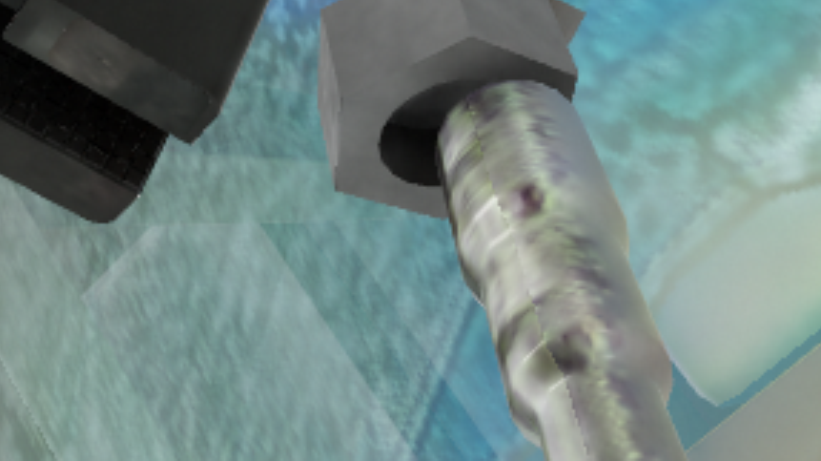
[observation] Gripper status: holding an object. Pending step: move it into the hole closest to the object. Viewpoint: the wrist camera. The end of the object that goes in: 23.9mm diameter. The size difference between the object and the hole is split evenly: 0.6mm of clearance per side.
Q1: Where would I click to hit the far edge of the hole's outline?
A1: [472, 181]
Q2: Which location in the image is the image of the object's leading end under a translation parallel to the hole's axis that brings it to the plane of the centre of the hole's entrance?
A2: [501, 119]
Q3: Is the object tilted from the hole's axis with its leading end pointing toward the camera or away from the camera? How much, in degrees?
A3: away, 18°
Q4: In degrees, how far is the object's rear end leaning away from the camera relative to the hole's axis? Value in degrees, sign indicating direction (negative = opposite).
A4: -18
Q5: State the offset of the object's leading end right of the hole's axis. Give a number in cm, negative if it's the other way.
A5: +0.8
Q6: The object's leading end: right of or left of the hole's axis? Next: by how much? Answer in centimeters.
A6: right, 0.8 cm
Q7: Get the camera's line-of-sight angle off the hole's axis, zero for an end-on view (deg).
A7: 50°
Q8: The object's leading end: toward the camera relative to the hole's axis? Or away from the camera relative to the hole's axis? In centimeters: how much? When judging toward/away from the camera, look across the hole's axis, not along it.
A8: 0.0 cm
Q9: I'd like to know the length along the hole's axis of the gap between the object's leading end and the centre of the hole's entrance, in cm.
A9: 0.6 cm
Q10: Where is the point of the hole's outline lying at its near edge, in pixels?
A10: [438, 83]
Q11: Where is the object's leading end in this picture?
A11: [509, 145]
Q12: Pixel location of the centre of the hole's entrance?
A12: [456, 134]
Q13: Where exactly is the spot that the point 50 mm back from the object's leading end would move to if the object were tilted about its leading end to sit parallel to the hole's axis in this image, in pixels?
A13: [607, 427]
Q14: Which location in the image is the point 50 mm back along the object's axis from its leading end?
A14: [579, 355]
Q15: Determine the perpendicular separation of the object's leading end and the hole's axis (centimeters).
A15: 0.8 cm
